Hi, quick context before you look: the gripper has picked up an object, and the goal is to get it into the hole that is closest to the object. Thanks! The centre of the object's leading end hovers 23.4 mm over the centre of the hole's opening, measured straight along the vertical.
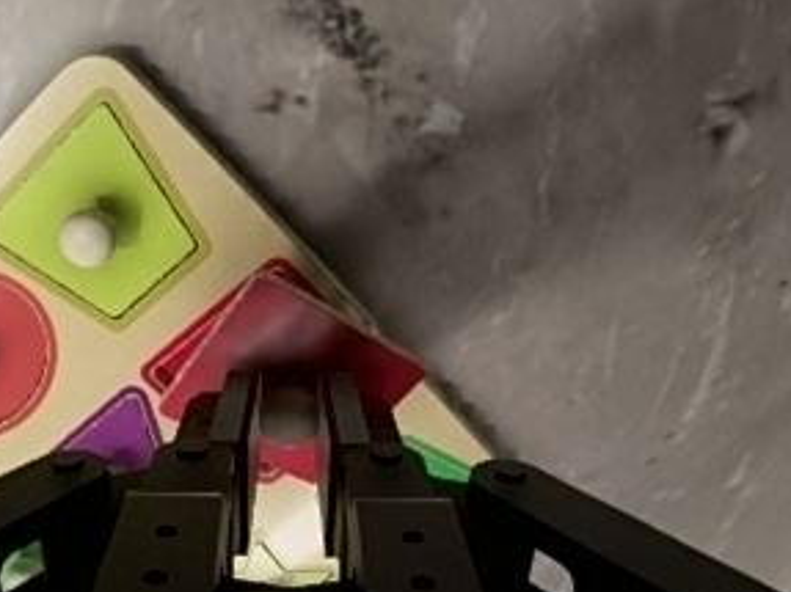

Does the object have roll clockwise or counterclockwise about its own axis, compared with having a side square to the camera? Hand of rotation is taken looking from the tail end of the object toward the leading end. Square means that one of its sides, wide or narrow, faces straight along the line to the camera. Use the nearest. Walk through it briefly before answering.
Across its leading end, its midline runs from (203, 338) to (368, 423)
Square to the camera, that would run from (191, 381) to (388, 384)
So it's rolled about 33° clockwise
Answer: Clockwise

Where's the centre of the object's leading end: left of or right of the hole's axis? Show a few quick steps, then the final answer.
Leading end at (290, 383), hole at (271, 380)
Gap along the axis ≈ 23.4 mm
Pushed straight in, it lands at (291, 332)
Its miss has a component of 17.4 px right
Scale that way ≈ 4.1 px/mm
Offset = 17.4 / 4.1 = 4.2 mm
Answer: Right

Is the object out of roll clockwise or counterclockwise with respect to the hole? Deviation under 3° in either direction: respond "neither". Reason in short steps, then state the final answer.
Across its leading end, its midline runs from (203, 338) to (368, 423)
Matched to the hole, that would run from (219, 322) to (352, 436)
So it's rolled about 15° counterclockwise
Answer: Counterclockwise

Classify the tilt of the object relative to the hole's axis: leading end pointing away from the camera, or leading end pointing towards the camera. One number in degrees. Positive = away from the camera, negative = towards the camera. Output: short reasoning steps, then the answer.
If it were straight, the object would be seen about 31° from end-on
It's seen about 40° from end-on
Its tail end leans 40 - 31 = 9° away from the camera, so its leading end points towards the camera
Answer: -9

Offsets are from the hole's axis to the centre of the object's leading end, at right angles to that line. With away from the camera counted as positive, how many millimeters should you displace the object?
13.9 mm

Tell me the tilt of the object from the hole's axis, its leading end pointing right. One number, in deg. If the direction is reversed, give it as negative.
-1

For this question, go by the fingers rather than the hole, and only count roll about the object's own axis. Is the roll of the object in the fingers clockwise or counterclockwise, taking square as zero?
Clockwise

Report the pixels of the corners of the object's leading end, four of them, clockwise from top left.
(258, 265), (429, 362), (314, 476), (157, 402)

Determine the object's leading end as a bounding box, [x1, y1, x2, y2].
[157, 265, 429, 476]

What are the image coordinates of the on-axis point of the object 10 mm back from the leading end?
(289, 414)

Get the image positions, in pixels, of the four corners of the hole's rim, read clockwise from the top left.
(149, 373), (277, 266), (394, 387), (266, 477)

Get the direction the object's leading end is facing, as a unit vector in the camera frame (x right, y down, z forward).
[0.01, -0.61, 0.79]

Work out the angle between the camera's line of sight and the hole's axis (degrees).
31

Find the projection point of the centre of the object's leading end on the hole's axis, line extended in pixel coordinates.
(268, 435)

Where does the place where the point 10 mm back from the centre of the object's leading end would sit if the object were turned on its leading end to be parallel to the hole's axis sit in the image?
(289, 408)
